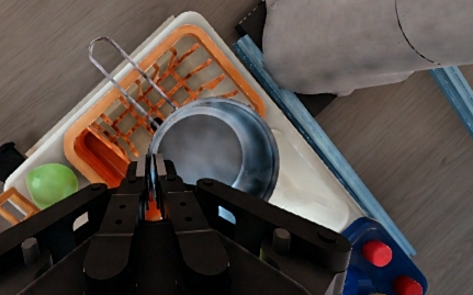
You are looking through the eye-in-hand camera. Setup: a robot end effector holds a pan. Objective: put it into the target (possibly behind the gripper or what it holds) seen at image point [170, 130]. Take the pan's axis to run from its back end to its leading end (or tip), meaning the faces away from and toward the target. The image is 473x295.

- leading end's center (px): (200, 158)
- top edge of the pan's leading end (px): (200, 107)
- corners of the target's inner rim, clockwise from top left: (66, 145), (190, 26), (266, 115), (151, 226)
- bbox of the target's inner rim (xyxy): [66, 26, 266, 226]
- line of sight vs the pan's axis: 23 degrees
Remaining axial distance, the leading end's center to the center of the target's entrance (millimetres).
Unclear from nearly end-on: probably 2 to 22 mm. A look from the side would settle it.
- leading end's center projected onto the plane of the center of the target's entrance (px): (196, 156)
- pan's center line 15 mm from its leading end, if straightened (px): (206, 163)
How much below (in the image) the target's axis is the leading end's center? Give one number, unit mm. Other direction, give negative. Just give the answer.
+23
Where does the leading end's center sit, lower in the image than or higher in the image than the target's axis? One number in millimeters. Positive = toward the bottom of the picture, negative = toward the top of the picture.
+23
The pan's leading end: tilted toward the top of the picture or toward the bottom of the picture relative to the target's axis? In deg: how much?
down, 2 degrees
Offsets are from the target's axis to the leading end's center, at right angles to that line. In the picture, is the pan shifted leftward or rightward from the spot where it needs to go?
It's shifted rightward.
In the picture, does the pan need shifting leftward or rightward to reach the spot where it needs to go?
It needs shifting leftward.
